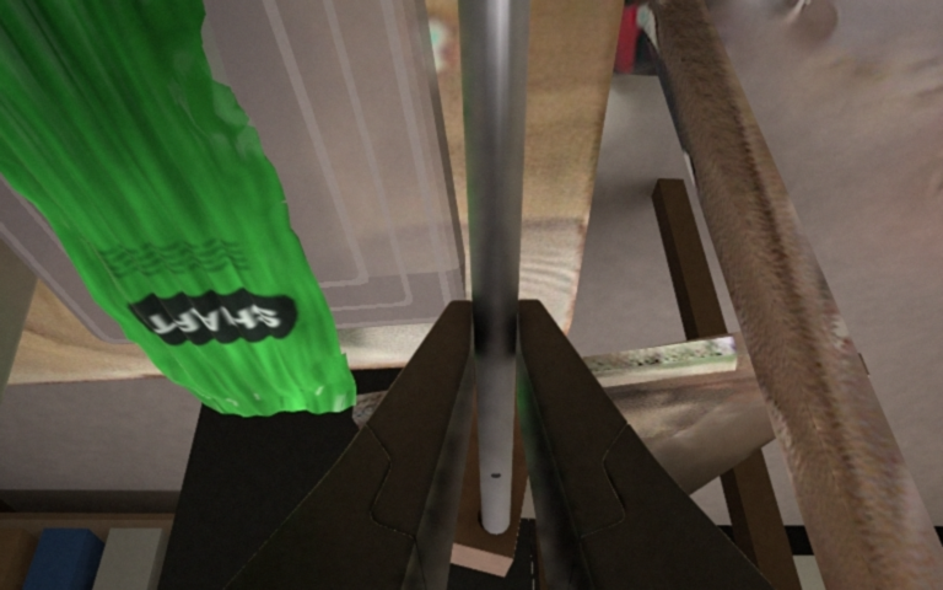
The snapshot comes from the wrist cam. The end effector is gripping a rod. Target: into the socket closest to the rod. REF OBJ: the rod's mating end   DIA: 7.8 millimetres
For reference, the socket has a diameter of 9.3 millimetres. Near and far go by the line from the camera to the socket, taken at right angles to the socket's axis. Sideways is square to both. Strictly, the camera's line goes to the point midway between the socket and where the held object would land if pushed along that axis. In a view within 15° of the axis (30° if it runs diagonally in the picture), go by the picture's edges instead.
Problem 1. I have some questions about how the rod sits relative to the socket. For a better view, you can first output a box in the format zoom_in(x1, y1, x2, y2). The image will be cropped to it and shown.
zoom_in(410, 450, 540, 580)
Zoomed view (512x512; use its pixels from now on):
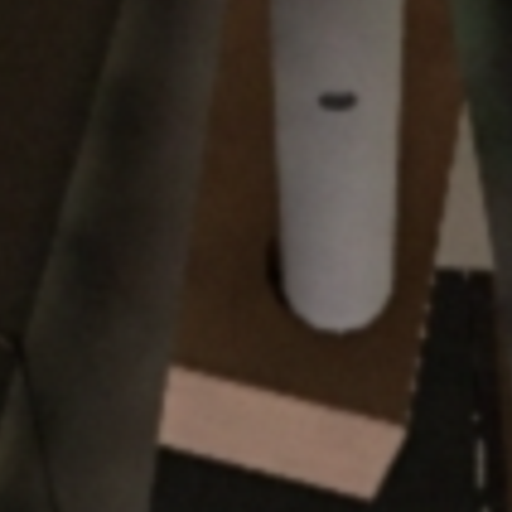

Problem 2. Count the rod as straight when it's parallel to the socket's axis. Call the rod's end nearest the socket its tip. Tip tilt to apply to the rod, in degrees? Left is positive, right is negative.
+7.6°

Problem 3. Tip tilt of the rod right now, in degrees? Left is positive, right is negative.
-7.6°

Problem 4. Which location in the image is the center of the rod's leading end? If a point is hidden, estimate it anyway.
(337, 281)

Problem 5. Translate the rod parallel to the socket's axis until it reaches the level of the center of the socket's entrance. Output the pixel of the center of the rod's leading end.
(321, 320)

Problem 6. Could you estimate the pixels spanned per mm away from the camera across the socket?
13.0

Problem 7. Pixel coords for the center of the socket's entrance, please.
(325, 264)

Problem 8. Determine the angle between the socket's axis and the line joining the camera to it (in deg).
21.1 deg

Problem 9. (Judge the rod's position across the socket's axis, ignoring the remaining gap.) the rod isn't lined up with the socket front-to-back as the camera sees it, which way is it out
forward, toward the camera

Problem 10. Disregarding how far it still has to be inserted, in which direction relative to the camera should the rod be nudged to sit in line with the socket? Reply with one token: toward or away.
away

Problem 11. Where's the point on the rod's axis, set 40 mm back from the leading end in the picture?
(336, 44)

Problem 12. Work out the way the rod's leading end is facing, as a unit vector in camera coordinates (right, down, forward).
[0.03, 0.61, 0.79]

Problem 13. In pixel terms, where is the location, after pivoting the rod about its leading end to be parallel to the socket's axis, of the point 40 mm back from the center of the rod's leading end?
(429, 51)
